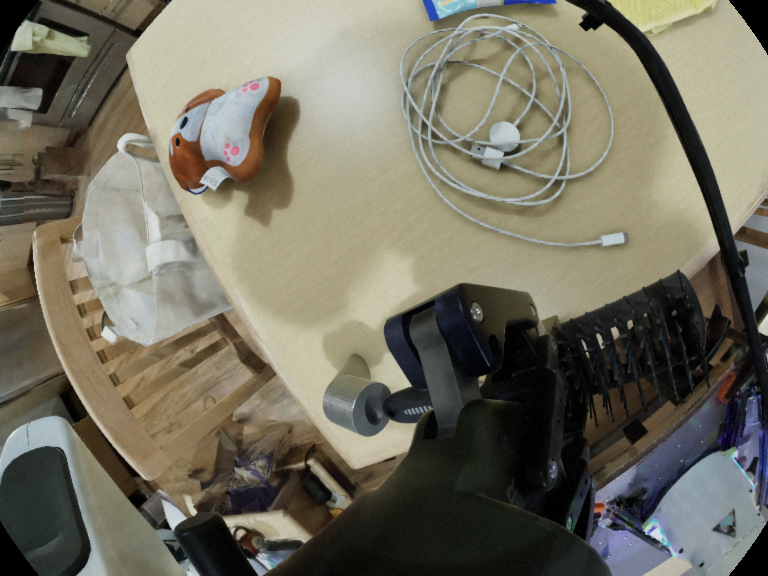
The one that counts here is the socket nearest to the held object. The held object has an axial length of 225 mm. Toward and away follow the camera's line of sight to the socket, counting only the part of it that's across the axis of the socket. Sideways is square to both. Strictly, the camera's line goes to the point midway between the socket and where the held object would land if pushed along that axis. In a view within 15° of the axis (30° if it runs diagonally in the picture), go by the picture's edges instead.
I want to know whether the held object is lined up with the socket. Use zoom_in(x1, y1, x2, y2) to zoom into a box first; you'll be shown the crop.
zoom_in(340, 370, 460, 490)
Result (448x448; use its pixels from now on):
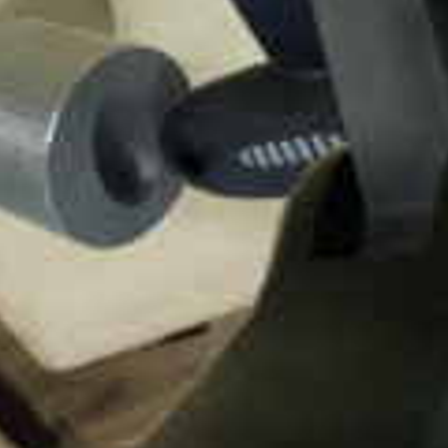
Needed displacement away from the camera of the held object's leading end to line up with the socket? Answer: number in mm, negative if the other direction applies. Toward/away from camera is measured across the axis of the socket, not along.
-9.3
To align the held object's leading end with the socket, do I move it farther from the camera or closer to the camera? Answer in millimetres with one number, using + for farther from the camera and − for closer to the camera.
-9.3
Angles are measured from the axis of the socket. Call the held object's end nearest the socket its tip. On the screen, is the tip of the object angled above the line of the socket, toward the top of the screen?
No
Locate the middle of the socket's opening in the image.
[127, 149]
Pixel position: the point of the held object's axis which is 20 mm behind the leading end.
[232, 141]
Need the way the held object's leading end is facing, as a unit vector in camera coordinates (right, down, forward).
[-0.69, 0.39, 0.60]
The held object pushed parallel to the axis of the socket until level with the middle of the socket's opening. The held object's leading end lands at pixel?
[157, 151]
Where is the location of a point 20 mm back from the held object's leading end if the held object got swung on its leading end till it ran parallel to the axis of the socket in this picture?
[235, 175]
